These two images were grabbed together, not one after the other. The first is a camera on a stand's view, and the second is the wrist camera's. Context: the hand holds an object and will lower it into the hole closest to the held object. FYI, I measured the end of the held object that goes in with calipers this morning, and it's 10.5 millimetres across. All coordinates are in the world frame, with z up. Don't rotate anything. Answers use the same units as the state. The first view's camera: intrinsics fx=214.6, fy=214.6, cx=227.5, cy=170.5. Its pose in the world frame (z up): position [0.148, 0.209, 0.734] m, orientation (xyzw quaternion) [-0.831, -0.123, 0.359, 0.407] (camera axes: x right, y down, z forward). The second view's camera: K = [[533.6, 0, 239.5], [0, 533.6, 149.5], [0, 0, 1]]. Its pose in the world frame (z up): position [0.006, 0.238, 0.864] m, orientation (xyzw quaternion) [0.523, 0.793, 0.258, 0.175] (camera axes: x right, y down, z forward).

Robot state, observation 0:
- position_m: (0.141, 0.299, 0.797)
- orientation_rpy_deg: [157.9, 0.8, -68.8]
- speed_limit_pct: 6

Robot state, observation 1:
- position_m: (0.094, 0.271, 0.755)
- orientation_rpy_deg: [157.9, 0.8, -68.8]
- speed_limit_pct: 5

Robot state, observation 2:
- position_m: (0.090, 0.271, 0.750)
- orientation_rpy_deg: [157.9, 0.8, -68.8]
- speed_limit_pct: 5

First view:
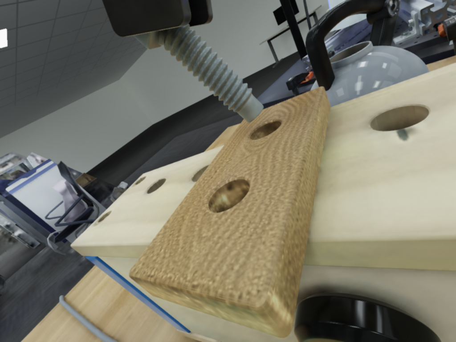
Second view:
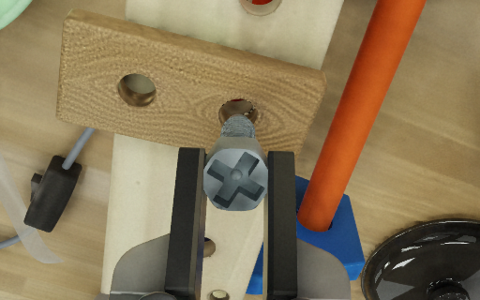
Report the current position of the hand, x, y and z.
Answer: (0.090, 0.271, 0.750)
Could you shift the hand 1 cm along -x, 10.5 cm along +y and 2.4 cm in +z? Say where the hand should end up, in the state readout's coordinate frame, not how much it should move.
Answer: (0.080, 0.376, 0.774)
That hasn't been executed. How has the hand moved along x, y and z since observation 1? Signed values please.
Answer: (-0.004, 0.000, -0.005)
